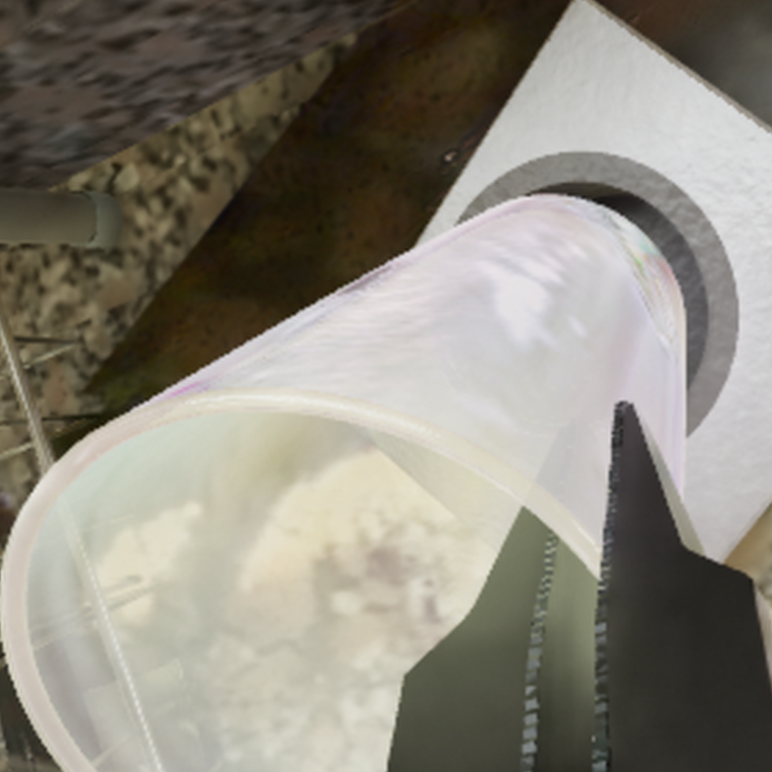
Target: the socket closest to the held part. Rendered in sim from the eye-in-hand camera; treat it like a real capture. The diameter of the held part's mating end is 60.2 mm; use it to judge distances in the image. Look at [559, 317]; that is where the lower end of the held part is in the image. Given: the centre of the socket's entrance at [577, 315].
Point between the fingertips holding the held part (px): [609, 409]
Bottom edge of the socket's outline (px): [597, 447]
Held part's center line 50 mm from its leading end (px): [496, 423]
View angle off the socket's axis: 20 degrees
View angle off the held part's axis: 24 degrees
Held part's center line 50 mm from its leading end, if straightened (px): [447, 333]
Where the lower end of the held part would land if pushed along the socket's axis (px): [579, 314]
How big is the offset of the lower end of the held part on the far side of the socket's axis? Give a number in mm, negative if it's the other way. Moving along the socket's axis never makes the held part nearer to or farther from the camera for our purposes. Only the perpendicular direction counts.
-0.4
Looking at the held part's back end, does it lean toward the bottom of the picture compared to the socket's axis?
Yes
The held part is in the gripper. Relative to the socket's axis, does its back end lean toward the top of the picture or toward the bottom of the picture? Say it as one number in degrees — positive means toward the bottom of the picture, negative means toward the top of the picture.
18
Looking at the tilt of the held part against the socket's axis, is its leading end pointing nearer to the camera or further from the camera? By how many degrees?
Further, 6 degrees
